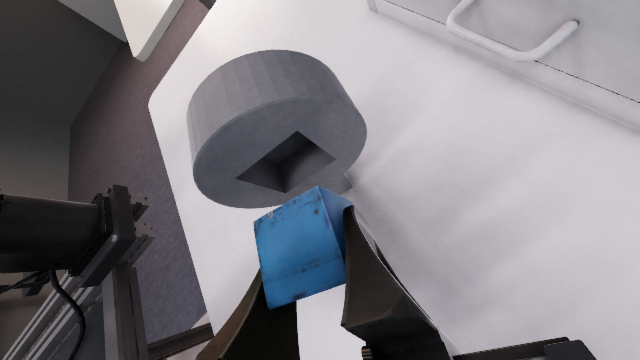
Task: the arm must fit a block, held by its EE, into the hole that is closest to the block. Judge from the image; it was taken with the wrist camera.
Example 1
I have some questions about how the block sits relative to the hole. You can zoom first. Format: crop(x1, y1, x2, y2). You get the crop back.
crop(160, 120, 400, 360)
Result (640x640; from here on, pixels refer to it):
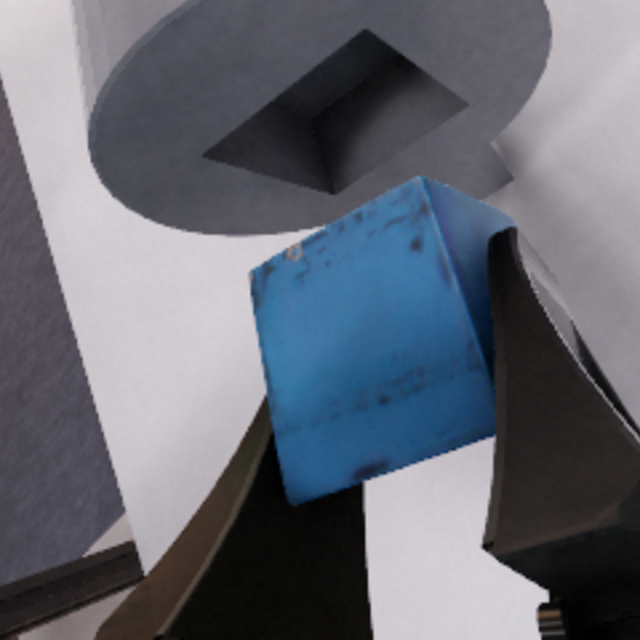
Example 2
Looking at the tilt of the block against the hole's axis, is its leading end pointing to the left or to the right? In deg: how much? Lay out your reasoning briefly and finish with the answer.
Leading end at (389, 240)
30 mm back along its center line: (424, 359)
If it were straight, that would be at (433, 355)
The difference has a component of 9.0 px to the left
At about 4.4 px/mm, that's 9.0 / 4.4 = 2.0 mm
Its rear end leans asin(2.0 / 30) = 4° that way, so its leading end points to the right
Final answer: 4° right
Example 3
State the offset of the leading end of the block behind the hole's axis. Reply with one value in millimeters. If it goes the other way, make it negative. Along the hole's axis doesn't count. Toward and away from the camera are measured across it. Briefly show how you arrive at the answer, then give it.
Leading end at (389, 240), hole at (347, 128)
Gap along the axis ≈ 30.2 mm
Pushed straight in, it lands at (352, 142)
Its miss has a component of 15.6 px away from the viewer
Scale that way ≈ 1.92 px/mm
Offset = 15.6 / 1.92 = 8.1 mm
Final answer: 8.1
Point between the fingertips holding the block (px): (418, 302)
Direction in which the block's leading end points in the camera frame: [-0.30, -0.85, 0.44]
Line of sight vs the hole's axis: 58°
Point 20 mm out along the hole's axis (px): (371, 193)
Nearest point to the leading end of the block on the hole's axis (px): (385, 229)
